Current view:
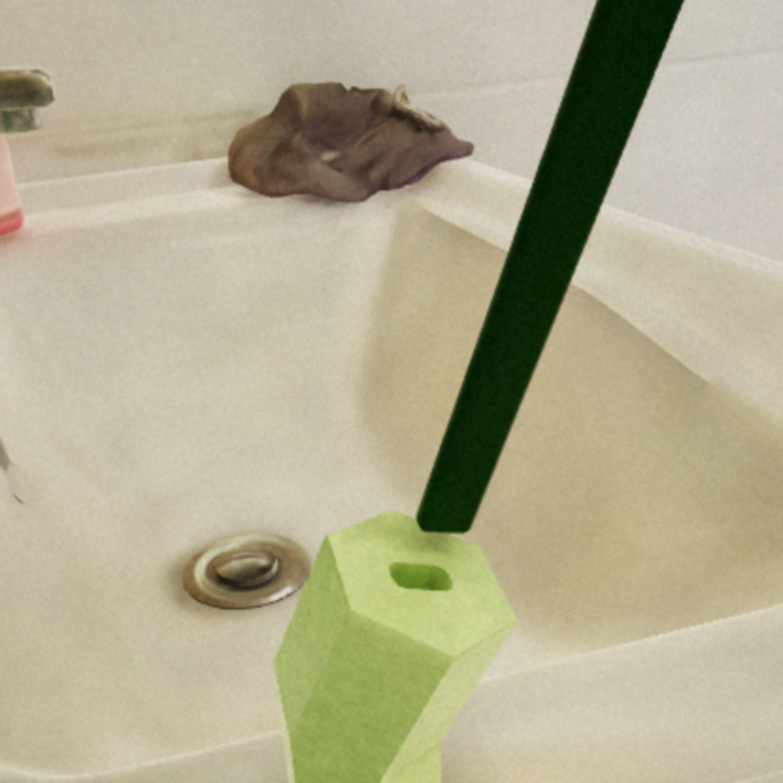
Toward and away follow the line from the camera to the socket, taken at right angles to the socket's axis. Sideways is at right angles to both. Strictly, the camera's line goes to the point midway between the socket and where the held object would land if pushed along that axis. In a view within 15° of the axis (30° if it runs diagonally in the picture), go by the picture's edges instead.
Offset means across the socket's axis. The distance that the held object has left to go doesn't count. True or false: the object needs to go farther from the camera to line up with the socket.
False
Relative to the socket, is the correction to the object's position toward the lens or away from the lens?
Toward the lens
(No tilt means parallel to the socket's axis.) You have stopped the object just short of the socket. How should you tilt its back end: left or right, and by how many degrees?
Right, 5°
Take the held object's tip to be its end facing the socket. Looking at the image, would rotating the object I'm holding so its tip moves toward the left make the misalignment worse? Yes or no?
No
